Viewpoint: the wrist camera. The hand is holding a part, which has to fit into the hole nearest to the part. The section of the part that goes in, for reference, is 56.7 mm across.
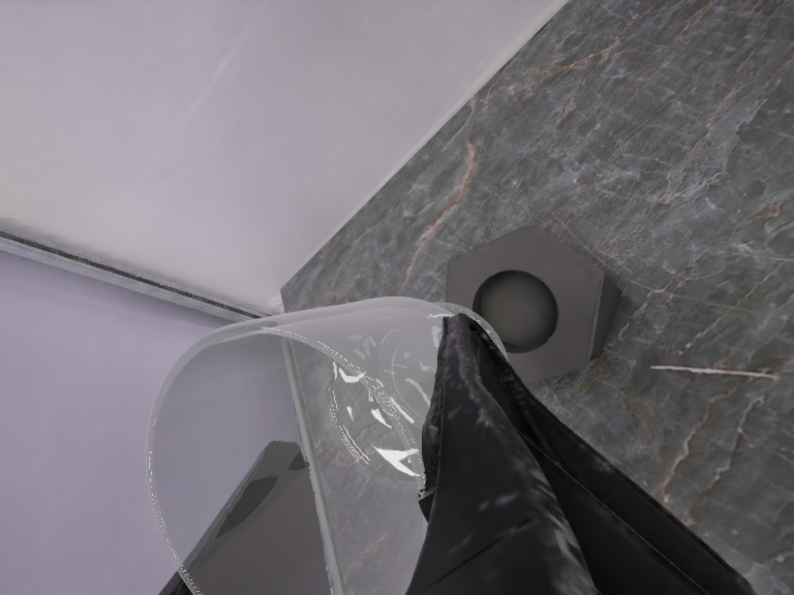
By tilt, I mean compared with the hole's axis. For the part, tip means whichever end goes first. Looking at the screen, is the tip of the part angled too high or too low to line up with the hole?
Too low

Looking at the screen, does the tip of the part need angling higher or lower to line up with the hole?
Higher

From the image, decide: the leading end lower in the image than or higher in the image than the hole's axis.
higher

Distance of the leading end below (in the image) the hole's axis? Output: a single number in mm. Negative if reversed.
-4.4

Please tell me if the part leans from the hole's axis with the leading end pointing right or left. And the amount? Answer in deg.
left, 5°

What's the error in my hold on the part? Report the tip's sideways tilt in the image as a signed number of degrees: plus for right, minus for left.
-5°
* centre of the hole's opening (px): (513, 312)
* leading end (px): (442, 368)
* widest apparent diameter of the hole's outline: 87 px
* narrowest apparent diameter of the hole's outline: 81 px
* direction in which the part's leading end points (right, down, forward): [0.39, -0.07, 0.92]
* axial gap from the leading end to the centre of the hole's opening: 141.9 mm
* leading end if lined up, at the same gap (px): (431, 376)
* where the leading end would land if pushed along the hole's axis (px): (520, 306)
